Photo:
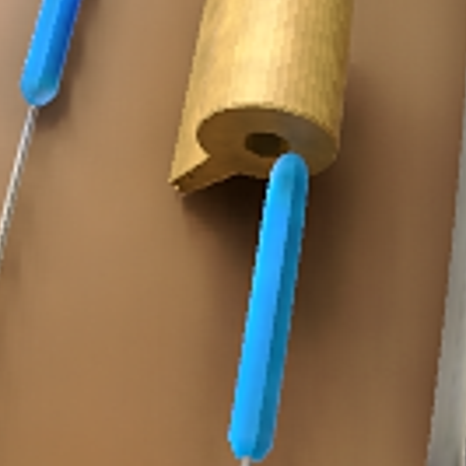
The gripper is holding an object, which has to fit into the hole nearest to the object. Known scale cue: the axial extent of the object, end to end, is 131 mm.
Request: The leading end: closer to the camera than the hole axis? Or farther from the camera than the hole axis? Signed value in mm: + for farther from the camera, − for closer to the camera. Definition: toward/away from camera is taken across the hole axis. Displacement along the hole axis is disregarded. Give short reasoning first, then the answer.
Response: Leading end at (292, 157), hole at (266, 144)
Gap along the axis ≈ 1.4 mm
Pushed straight in, it lands at (293, 149)
Its miss has a component of 0.9 px farther from the camera
Scale that way ≈ 3.44 px/mm
Offset = 0.9 / 3.44 = 0.3 mm
Final answer: +0.3
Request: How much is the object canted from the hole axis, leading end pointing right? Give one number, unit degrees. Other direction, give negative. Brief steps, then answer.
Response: Leading end at (292, 157)
30 mm back along its center line: (264, 349)
If it were straight, that would be at (264, 352)
The difference has a component of 0.9 px left
At about 7.51 px/mm, that's 0.9 / 7.51 = 0.1 mm
Its tail end leans asin(0.1 / 30) = 0° that way
Final answer: 0
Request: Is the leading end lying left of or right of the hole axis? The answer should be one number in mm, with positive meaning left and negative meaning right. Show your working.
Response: Leading end at (292, 157), hole at (266, 144)
Gap along the axis ≈ 1.4 mm
Pushed straight in, it lands at (293, 149)
Its miss has a component of 27.8 px right
Scale that way ≈ 6.87 px/mm
Offset = 27.8 / 6.87 = 4.0 mm
Final answer: -4.0
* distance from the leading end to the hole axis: 4.1 mm
